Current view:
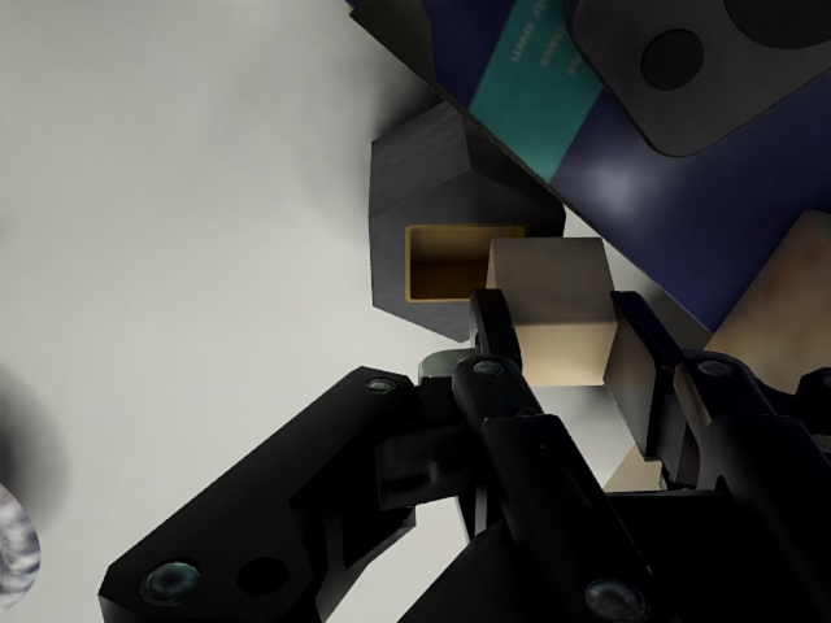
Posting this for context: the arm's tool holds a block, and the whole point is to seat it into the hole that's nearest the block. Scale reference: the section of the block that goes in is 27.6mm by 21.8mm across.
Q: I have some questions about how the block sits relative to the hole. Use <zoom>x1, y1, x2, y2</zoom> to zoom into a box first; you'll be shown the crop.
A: <zoom>250, 20, 720, 490</zoom>
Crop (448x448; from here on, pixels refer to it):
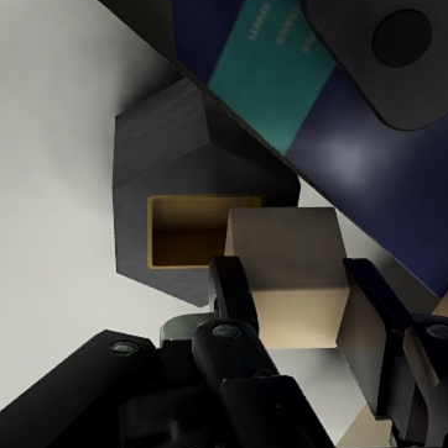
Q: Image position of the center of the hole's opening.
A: (204, 232)
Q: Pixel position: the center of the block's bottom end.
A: (276, 237)
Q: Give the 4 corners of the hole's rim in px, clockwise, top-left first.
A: (151, 198), (261, 196), (253, 264), (151, 266)
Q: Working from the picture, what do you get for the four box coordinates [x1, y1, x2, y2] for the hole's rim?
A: [151, 196, 261, 266]
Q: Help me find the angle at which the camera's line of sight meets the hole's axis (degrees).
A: 37°
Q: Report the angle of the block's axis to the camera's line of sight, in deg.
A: 44°
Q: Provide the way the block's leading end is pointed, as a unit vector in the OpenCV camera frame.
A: [-0.03, -0.72, 0.70]
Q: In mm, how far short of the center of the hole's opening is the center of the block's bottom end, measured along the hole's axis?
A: 6 mm
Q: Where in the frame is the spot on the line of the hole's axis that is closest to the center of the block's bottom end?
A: (206, 246)
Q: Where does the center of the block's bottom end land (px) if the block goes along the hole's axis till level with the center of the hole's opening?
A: (273, 224)
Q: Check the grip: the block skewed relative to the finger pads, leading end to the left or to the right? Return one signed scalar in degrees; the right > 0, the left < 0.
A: -1
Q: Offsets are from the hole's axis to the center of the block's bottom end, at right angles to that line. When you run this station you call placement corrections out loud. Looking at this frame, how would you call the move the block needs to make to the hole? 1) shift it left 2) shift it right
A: 1
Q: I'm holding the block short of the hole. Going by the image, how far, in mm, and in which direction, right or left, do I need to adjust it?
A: 19 mm, left
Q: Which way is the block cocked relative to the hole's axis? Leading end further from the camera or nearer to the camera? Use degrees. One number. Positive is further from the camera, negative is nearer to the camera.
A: -6
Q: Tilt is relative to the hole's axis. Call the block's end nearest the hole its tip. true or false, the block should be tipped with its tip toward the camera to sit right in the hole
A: false
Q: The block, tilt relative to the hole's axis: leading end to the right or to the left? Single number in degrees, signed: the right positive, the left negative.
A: 1
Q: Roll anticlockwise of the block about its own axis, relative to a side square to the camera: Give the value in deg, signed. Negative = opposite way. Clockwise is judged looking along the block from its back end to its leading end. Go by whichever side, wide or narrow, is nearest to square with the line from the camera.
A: -16
